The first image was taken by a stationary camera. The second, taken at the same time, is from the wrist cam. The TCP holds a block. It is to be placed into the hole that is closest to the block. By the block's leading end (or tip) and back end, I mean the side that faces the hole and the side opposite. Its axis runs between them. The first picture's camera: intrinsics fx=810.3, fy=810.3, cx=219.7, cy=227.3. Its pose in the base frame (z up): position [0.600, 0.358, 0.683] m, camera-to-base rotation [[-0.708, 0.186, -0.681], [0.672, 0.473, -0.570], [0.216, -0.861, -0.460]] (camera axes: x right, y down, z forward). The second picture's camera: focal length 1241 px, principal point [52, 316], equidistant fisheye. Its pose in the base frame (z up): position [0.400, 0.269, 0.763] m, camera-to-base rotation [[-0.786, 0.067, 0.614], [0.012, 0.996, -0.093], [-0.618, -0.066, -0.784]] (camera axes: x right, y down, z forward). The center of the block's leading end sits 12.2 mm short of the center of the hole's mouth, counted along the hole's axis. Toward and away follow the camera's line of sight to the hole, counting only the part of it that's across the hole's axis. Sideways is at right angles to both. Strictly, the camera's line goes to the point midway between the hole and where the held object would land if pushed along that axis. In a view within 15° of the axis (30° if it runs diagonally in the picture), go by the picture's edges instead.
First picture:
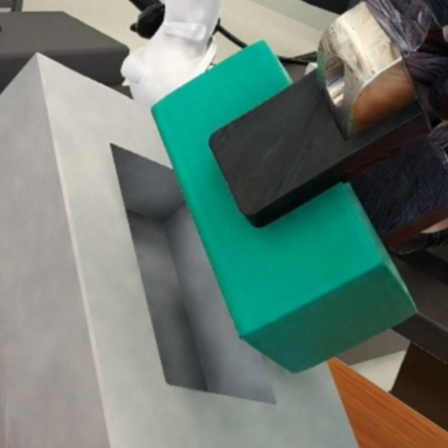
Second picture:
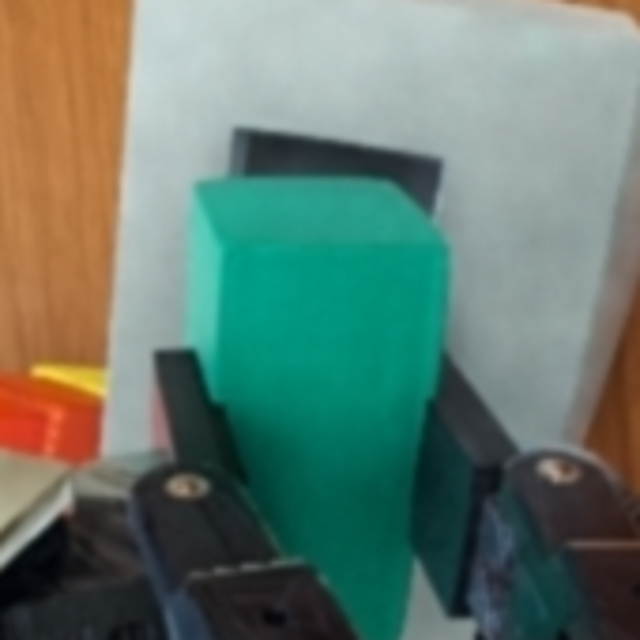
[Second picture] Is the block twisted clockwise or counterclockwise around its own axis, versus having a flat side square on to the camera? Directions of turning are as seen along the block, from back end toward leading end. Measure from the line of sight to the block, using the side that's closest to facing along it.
clockwise

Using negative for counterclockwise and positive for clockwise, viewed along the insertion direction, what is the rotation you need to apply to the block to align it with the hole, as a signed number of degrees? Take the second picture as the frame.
+4.1°

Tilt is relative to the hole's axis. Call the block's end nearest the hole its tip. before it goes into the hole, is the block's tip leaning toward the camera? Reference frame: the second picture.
no

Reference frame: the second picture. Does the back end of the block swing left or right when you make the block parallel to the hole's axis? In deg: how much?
left, 17.8°

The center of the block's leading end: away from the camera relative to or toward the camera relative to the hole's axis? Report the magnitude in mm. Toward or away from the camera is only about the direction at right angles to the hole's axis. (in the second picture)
away, 2 mm

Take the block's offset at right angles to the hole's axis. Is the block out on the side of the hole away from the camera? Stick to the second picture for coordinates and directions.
Yes
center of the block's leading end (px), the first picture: [219, 237]
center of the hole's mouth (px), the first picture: [189, 267]
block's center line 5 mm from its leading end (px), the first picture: [239, 225]
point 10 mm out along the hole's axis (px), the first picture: [219, 242]
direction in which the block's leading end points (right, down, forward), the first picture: [-0.85, 0.49, 0.20]
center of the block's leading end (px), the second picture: [279, 374]
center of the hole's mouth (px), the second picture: [310, 337]
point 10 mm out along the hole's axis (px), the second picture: [301, 364]
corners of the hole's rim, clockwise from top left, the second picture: [230, 124], [446, 158], [377, 527], [188, 489]
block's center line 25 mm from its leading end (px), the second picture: [313, 454]
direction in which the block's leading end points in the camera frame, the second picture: [-0.01, -0.37, 0.93]
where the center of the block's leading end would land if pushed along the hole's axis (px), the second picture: [291, 340]
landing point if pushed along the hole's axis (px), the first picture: [181, 269]
